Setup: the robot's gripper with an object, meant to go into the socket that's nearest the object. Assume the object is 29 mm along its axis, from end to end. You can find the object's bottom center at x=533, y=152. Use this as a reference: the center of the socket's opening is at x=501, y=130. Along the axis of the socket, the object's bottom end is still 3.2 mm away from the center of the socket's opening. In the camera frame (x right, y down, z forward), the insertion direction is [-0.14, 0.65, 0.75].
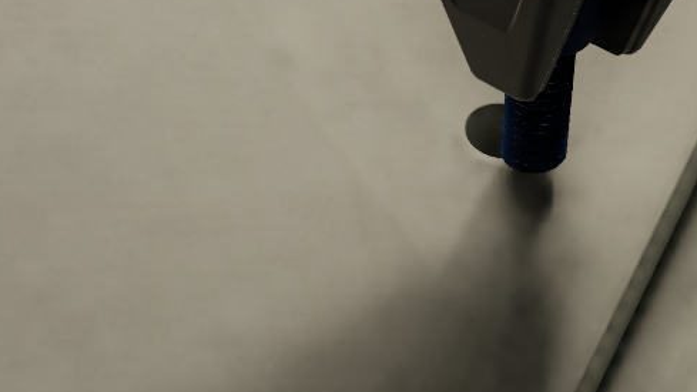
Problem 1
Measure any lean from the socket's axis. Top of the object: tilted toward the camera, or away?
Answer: Away
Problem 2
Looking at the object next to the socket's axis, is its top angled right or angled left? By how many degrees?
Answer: 4° left
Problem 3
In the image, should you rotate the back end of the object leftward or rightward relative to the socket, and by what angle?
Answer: Rightward, 4°
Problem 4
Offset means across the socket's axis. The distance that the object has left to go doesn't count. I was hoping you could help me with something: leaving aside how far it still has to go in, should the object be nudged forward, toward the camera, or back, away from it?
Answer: back
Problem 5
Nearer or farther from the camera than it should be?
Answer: nearer
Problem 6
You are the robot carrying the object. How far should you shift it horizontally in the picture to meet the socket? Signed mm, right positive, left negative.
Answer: -4.3 mm
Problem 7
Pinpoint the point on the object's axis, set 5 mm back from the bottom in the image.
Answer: x=536, y=122
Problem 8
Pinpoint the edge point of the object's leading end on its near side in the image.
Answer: x=529, y=175
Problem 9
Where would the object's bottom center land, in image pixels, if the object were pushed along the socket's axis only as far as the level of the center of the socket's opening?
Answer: x=530, y=169
